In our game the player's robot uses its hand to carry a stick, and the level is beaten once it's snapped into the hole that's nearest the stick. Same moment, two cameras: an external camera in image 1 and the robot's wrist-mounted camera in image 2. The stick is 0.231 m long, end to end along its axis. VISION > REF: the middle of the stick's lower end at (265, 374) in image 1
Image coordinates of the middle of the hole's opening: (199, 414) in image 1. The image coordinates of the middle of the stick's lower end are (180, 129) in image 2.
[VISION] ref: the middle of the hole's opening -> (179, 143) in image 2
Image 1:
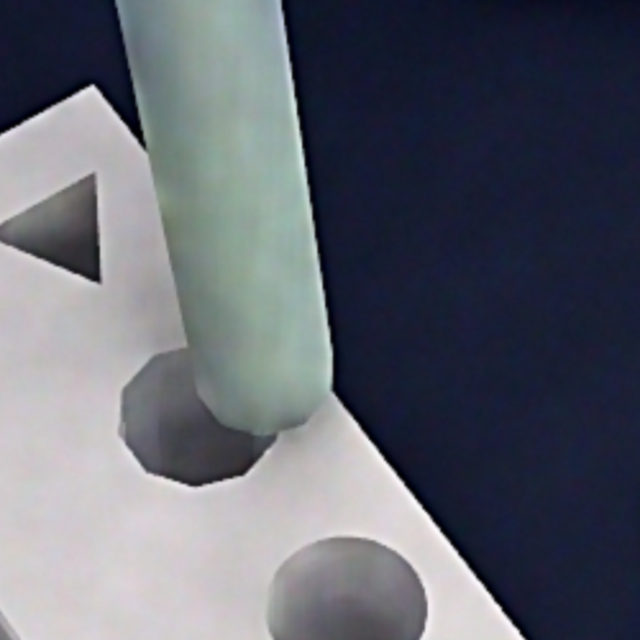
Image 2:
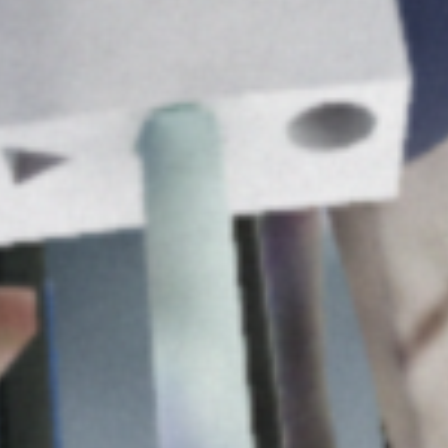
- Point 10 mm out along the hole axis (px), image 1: (196, 360)
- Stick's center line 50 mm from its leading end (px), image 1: (214, 87)
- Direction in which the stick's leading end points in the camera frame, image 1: [0.05, 0.48, 0.87]
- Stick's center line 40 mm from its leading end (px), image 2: (200, 376)
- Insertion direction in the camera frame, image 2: [-0.10, -0.95, 0.28]
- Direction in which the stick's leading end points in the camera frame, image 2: [-0.09, -0.97, 0.21]
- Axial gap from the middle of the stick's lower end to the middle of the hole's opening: 1.6 mm
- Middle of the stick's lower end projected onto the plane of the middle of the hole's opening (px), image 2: (179, 120)
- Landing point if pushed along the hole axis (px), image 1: (265, 383)

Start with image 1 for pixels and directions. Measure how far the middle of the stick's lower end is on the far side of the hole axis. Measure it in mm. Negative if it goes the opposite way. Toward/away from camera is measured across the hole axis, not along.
3.1

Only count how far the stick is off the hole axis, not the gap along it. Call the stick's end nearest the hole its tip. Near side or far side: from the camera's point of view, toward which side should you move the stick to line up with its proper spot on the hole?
Near side

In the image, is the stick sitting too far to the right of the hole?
Yes

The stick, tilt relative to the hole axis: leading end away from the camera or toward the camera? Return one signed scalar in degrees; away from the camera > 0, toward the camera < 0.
1
